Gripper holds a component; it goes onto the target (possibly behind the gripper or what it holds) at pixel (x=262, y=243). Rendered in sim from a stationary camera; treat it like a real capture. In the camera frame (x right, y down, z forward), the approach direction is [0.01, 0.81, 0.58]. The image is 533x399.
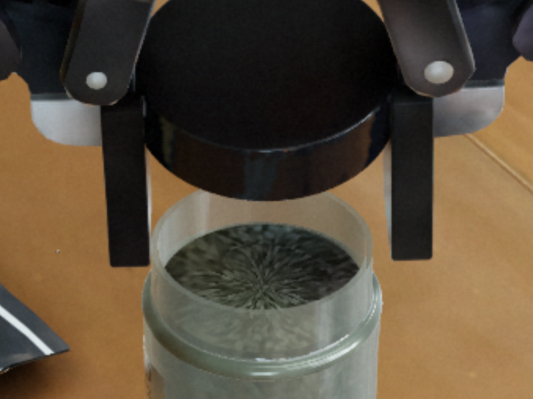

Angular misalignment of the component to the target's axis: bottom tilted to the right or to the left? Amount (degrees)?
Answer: 0°
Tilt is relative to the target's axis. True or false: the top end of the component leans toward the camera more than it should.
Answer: True
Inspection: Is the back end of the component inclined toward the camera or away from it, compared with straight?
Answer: The back end is inclined 9° toward the camera.
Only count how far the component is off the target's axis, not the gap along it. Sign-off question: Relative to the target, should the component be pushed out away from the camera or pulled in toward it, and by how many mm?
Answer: Out away from the camera, 6.9 mm
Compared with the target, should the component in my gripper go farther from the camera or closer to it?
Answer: It should go farther from the camera.
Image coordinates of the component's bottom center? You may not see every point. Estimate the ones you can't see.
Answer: (265, 108)
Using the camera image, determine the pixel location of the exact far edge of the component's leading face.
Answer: (265, 20)
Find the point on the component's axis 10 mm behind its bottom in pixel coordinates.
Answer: (265, 66)
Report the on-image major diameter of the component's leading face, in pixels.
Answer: 261 px
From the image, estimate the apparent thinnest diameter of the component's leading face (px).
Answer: 182 px
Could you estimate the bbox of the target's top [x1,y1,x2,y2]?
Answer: [151, 178, 373, 313]
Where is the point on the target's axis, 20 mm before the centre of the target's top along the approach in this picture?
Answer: (262, 153)
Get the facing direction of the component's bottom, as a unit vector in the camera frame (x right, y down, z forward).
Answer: [0.02, 0.71, 0.71]
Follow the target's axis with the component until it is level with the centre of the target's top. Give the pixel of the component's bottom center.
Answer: (264, 267)
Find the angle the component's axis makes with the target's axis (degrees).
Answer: 9°
